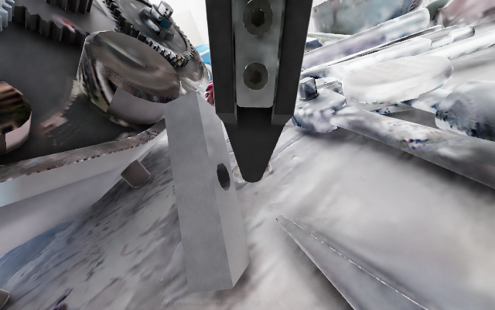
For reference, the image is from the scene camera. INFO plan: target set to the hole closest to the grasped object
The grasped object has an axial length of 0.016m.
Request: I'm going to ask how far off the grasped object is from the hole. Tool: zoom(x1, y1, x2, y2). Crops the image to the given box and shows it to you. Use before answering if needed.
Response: zoom(180, 110, 280, 210)
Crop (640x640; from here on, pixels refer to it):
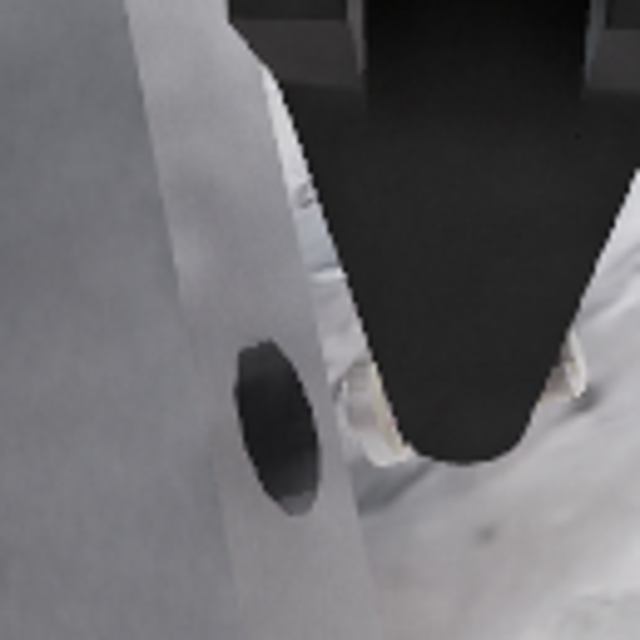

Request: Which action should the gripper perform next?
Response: It's lined up and straight, so guide it straight in.
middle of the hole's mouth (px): (280, 424)
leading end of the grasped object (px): (353, 416)
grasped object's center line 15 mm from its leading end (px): (565, 359)
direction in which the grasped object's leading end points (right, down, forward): [-0.93, 0.27, 0.26]
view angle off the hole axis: 66.8°
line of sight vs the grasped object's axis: 69.4°
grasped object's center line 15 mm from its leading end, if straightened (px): (565, 357)
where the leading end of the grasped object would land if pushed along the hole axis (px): (274, 437)
